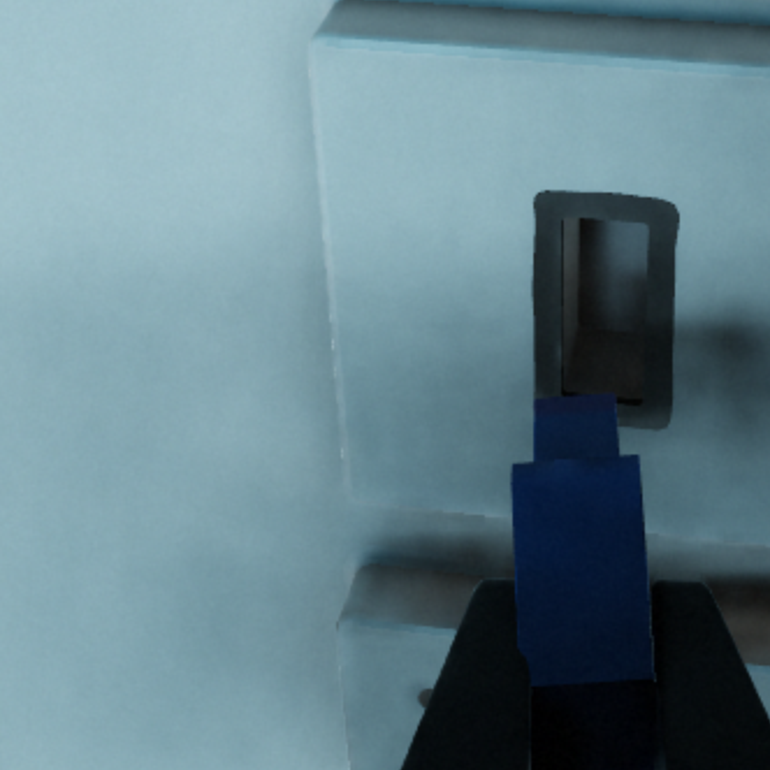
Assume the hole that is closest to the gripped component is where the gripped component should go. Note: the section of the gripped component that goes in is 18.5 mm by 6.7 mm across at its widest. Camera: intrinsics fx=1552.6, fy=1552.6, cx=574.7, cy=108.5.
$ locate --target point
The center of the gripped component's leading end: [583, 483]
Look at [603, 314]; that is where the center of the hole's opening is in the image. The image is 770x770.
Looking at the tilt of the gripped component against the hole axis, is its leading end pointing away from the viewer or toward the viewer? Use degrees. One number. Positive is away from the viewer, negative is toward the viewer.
3

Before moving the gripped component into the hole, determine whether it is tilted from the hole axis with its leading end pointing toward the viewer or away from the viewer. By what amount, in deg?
away, 3 deg

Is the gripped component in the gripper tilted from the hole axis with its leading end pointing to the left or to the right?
left

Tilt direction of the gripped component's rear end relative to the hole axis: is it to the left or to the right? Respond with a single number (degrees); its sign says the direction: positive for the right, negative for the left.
9

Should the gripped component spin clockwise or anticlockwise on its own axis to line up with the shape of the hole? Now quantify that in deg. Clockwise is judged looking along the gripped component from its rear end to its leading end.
clockwise, 5 deg

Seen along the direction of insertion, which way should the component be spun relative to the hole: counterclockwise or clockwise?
It should be spun clockwise.

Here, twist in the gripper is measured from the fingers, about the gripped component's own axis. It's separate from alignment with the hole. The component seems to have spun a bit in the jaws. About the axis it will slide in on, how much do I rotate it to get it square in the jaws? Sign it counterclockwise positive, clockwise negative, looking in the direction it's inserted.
-6°

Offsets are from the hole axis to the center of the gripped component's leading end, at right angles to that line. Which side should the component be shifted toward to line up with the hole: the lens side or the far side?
the lens side

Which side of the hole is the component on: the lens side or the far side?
the far side

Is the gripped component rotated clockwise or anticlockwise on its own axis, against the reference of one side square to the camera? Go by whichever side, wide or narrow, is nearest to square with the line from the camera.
anticlockwise

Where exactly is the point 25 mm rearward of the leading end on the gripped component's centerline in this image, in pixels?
[591, 723]

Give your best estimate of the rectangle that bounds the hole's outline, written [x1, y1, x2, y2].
[561, 215, 649, 406]

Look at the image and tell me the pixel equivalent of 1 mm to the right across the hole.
11.6

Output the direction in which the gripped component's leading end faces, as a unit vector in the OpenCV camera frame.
[-0.02, -0.45, 0.89]

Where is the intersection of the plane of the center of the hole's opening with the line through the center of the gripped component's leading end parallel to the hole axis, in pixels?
[599, 406]

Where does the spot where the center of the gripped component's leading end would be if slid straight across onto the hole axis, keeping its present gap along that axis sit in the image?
[587, 388]

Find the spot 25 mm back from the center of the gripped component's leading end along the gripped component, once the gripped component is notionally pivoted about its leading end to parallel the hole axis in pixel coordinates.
[533, 727]
